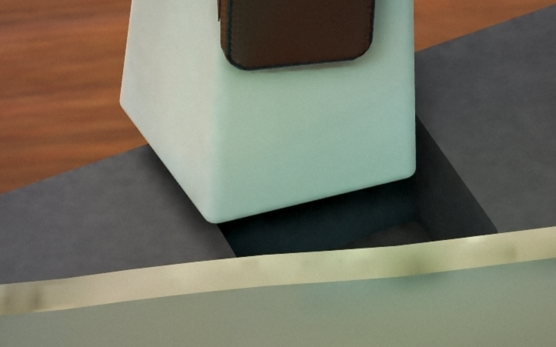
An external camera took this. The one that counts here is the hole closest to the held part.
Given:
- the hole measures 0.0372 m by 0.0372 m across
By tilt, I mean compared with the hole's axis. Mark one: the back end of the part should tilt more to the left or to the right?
left
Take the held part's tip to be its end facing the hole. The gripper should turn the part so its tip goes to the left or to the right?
So the tip goes to the right.
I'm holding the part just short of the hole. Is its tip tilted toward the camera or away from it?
Toward the camera.
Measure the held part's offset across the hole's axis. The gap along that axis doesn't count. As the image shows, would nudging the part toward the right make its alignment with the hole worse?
No
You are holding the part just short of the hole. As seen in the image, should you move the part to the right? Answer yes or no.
Yes
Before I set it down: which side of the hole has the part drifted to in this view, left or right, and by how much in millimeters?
Left, 10.1 millimeters
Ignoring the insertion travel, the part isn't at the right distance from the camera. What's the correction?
Bring it closer to the camera.
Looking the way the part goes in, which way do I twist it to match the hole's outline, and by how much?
Clockwise, 3°
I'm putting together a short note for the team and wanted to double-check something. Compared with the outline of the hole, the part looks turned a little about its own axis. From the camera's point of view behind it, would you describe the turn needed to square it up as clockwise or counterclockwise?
Clockwise
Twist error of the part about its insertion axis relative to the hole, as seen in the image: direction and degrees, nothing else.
counterclockwise 3°
